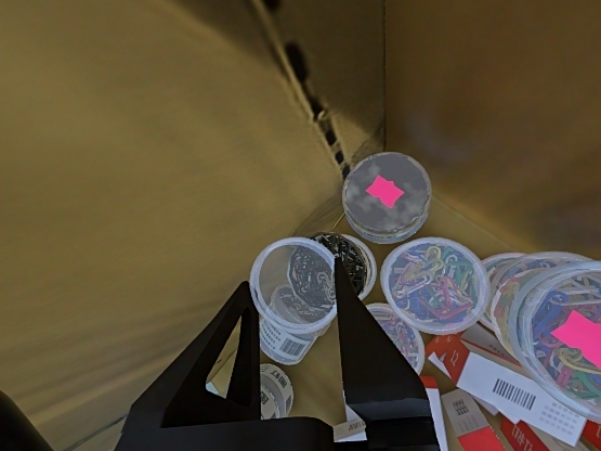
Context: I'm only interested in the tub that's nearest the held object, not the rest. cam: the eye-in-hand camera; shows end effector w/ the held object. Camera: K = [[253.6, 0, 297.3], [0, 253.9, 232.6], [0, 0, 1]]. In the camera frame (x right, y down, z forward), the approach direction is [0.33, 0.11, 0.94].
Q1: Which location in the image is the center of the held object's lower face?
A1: (297, 283)

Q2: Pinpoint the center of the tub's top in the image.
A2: (324, 271)

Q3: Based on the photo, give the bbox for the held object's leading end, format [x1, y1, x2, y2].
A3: [254, 237, 344, 328]

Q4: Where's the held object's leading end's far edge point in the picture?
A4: (256, 291)

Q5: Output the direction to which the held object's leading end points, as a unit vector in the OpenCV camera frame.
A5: [0.26, -0.06, 0.96]

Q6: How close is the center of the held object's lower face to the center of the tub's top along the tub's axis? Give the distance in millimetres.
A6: Hard to tell when looking along the axis: about 4 to 20 mm. A look from the side would help.

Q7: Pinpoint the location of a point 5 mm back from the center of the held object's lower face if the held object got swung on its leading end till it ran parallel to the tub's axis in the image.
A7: (294, 283)

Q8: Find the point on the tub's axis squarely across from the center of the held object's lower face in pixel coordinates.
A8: (321, 271)

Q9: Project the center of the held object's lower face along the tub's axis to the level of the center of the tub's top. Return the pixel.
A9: (301, 282)

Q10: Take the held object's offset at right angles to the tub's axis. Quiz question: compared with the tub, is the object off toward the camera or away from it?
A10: Away from it

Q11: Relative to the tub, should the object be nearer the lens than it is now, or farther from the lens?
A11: Nearer

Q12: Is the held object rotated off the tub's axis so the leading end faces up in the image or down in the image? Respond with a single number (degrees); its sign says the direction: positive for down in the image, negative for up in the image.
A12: -10

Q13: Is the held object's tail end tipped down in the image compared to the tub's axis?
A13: yes

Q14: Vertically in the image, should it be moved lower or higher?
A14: Higher

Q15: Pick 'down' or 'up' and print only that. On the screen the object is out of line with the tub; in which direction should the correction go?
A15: up

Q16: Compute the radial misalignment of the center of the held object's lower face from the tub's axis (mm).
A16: 16 mm
